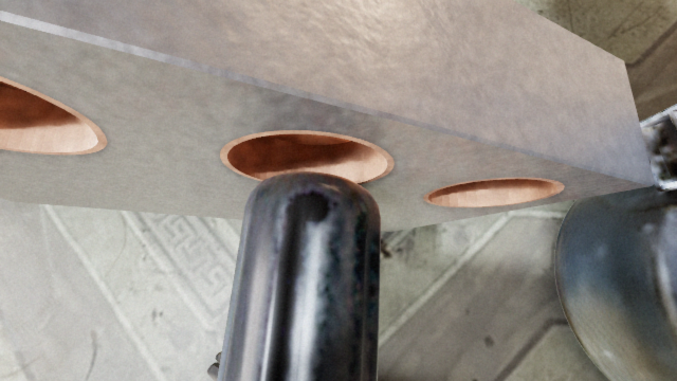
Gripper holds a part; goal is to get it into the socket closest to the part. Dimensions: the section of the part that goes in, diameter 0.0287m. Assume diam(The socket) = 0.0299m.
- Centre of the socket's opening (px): (309, 166)
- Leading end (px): (316, 185)
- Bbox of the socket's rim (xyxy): [227, 134, 387, 186]
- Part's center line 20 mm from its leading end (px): (306, 278)
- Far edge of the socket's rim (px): (309, 186)
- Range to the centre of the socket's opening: 5.9 cm
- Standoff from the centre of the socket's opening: 1.2 mm
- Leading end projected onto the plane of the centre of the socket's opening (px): (317, 180)
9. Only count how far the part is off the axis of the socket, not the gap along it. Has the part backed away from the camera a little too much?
Yes
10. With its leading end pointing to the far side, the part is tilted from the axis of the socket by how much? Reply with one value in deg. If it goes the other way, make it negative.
+2.1
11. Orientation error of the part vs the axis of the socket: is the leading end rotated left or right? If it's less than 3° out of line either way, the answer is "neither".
Right
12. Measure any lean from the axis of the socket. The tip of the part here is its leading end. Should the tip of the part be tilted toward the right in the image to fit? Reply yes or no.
no
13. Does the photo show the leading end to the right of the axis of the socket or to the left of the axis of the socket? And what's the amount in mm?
1.7 mm right
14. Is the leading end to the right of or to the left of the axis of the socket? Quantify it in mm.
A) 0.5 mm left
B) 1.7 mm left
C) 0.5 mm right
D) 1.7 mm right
D
